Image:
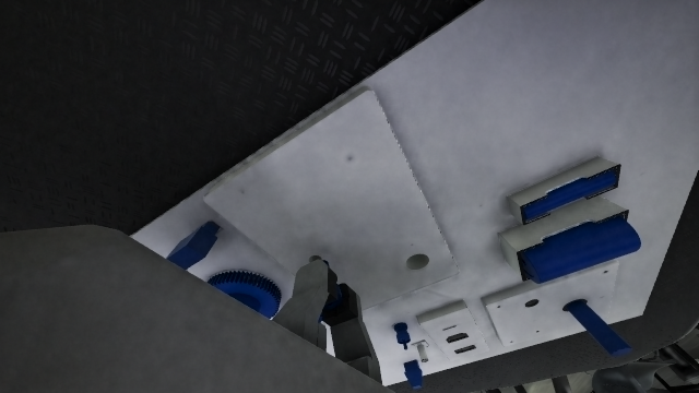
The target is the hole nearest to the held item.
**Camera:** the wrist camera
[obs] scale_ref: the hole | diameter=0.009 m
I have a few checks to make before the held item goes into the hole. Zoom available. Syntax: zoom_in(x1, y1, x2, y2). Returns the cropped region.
zoom_in(260, 210, 370, 320)
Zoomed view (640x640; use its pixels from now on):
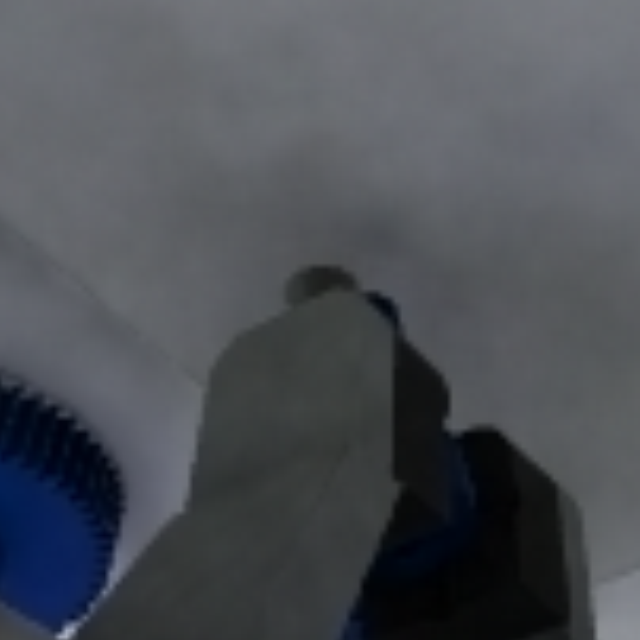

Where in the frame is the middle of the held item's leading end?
(362, 321)

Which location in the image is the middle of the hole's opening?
(322, 293)

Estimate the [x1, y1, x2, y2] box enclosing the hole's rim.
[283, 267, 360, 319]

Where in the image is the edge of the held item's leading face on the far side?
(360, 349)

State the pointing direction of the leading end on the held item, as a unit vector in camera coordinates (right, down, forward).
[-0.27, -0.42, 0.86]

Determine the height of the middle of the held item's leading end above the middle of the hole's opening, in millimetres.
6.6

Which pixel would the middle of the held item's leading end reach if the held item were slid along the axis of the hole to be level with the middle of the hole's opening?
(364, 275)

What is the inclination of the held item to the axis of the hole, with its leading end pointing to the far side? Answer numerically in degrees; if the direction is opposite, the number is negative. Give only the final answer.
8.0

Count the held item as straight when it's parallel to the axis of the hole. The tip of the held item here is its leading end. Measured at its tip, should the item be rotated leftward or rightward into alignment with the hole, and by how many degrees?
Rightward, 11.7°

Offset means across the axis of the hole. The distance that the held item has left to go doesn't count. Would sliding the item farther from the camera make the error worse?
No

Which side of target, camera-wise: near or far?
Near.

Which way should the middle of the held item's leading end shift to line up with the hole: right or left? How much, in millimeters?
4.8 mm left

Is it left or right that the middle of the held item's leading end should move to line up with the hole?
left
